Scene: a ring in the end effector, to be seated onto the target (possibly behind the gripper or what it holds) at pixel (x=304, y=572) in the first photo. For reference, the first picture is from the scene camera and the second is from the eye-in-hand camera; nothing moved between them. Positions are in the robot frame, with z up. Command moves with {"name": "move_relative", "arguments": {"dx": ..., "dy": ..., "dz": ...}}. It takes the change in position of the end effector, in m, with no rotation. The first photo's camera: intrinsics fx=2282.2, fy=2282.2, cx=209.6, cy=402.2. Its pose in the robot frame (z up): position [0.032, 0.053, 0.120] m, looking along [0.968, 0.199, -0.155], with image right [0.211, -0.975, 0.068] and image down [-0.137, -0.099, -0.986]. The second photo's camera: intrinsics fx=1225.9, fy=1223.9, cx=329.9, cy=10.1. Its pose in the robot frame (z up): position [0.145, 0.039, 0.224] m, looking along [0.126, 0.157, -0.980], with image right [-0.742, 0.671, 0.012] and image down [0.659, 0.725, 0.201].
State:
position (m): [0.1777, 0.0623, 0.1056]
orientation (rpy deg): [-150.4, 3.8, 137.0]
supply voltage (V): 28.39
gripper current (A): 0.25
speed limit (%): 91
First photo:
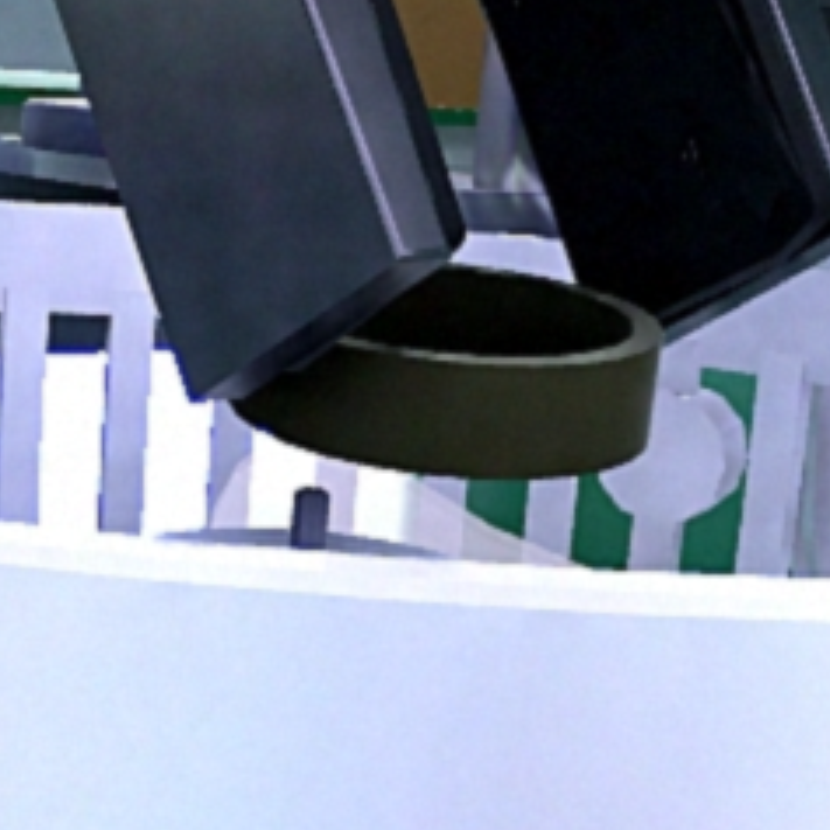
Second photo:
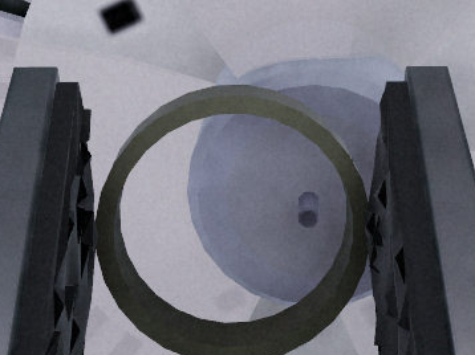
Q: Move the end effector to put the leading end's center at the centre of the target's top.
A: {"name": "move_relative", "arguments": {"dx": -0.0050, "dy": 0.0074, "dz": -0.0109}}
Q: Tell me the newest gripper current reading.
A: 0.25 A
